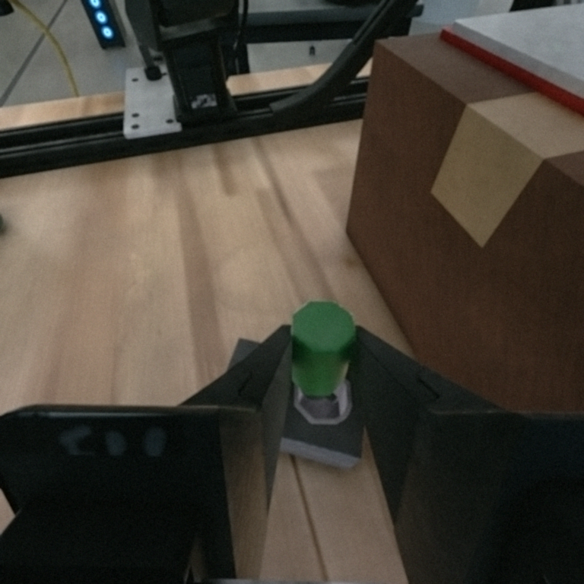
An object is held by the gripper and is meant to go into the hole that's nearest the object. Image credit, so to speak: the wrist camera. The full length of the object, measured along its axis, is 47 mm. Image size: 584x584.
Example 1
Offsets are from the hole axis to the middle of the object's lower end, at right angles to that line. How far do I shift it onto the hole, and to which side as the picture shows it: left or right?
3 mm to the right

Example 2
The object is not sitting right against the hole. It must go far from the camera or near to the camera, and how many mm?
Near to the camera, by 1 mm.

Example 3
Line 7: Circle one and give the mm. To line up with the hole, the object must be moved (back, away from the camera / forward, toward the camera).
Forward, toward the camera, 1 mm

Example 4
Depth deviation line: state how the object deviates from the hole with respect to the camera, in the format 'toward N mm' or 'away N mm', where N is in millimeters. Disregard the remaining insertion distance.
away 1 mm

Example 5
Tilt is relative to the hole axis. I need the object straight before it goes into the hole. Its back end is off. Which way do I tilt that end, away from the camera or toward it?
Toward the camera.

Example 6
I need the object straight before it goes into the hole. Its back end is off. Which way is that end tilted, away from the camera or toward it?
Away from the camera.

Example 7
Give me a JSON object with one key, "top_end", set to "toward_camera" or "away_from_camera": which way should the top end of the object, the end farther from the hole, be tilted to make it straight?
{"top_end": "toward_camera"}
